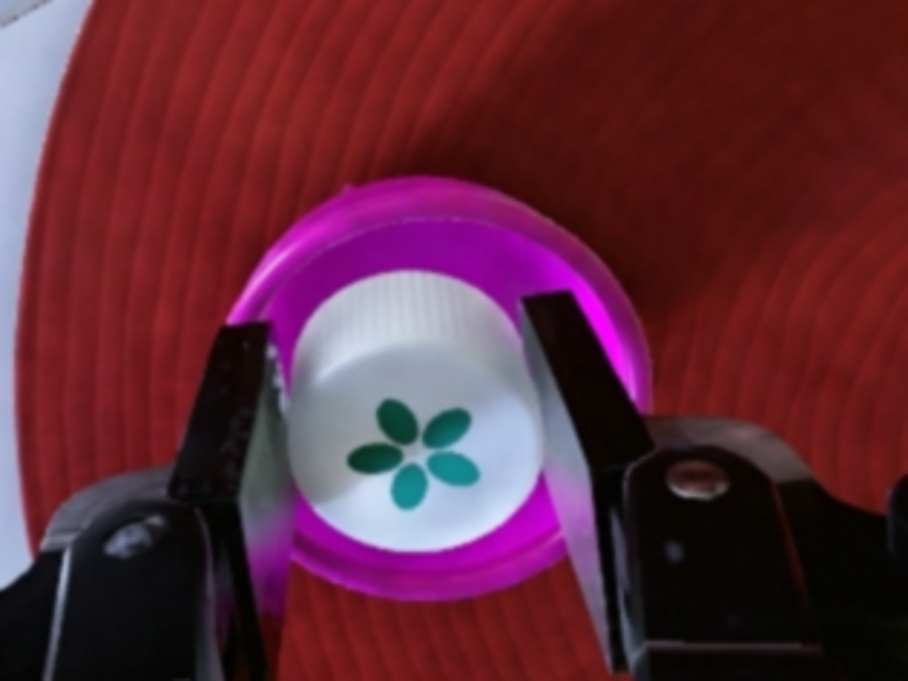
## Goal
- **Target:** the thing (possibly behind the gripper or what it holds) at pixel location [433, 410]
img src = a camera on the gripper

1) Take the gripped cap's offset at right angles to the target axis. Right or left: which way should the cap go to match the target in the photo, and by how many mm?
Right, 2.0 mm

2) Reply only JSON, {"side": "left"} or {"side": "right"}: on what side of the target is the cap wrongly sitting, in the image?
{"side": "left"}

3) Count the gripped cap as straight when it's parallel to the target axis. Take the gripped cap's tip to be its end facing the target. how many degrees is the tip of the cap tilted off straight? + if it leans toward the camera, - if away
+6°

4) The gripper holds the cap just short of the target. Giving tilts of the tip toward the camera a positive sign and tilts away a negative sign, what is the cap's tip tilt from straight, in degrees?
+6°

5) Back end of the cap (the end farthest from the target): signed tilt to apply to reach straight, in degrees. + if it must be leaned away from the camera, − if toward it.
-6°

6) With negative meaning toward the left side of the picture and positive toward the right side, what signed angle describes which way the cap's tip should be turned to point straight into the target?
-4°

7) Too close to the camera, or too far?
Too close.

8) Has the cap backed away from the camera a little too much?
No
